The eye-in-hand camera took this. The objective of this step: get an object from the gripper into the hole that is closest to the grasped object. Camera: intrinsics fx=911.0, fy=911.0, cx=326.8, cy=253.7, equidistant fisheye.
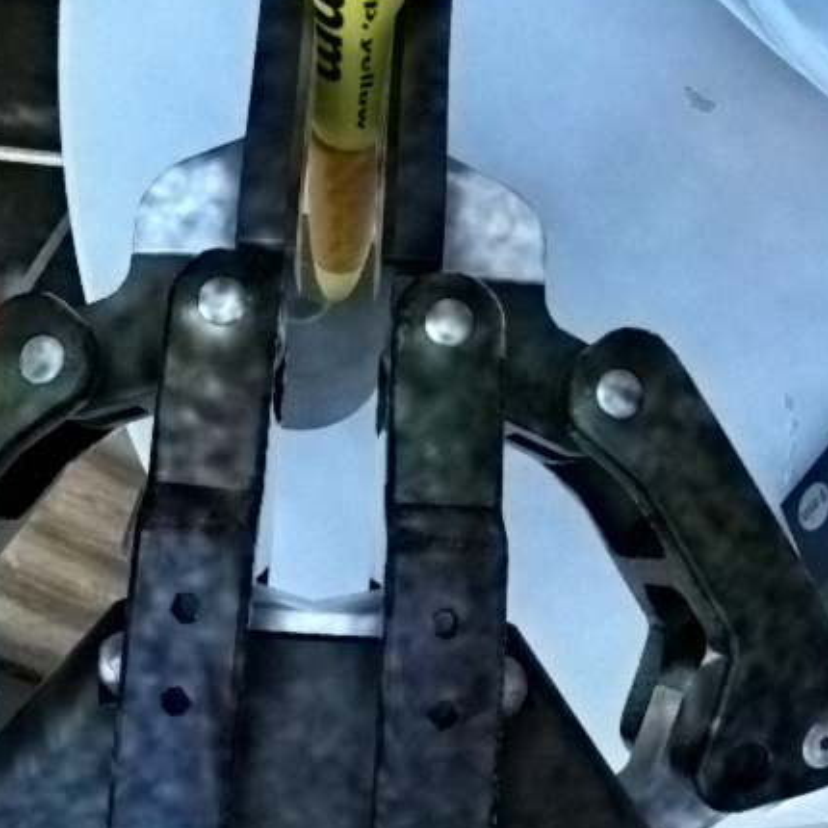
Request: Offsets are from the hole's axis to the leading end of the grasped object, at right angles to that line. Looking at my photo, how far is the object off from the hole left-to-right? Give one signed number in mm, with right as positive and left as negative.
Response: +7.2 mm

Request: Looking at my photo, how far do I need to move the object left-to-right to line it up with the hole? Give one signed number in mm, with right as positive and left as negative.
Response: -7.2 mm

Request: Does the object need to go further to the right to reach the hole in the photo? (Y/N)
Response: N
